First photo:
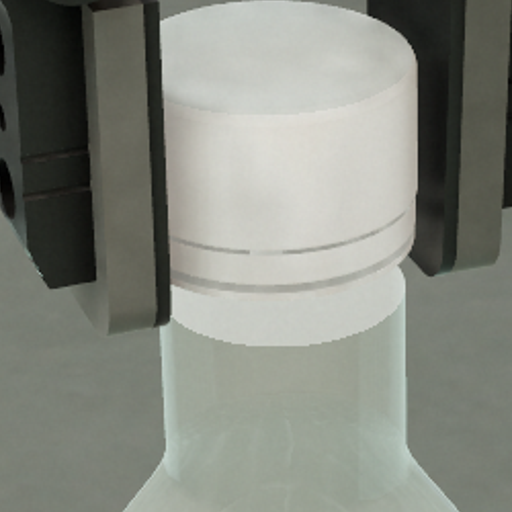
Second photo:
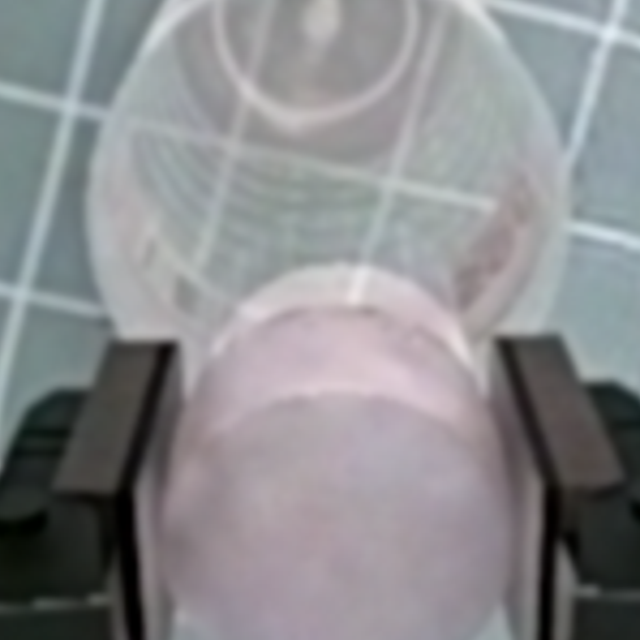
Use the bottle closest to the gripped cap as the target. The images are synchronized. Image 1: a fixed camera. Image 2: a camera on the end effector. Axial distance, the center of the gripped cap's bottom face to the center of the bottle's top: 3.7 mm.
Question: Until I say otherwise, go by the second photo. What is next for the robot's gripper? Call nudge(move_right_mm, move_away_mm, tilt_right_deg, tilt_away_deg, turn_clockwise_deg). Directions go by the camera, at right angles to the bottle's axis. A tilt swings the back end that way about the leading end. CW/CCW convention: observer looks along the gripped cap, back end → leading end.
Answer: nudge(0.8, -4.9, 1, 0, 0)
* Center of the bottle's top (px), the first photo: (281, 286)
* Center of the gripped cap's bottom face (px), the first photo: (269, 234)
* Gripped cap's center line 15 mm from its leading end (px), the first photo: (268, 105)
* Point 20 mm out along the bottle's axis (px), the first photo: (277, 113)
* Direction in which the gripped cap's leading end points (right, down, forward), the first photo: [0.02, 0.89, 0.45]
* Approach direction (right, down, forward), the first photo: [0.03, 0.89, 0.46]
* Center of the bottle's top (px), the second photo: (340, 390)
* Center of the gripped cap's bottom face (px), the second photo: (336, 451)
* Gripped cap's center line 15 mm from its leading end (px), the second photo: (337, 522)
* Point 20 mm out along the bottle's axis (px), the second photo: (346, 478)
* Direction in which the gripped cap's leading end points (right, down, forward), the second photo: [-0.03, -0.26, 0.96]
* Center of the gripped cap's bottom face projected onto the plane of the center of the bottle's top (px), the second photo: (335, 435)
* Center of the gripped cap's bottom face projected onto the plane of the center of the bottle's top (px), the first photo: (270, 265)
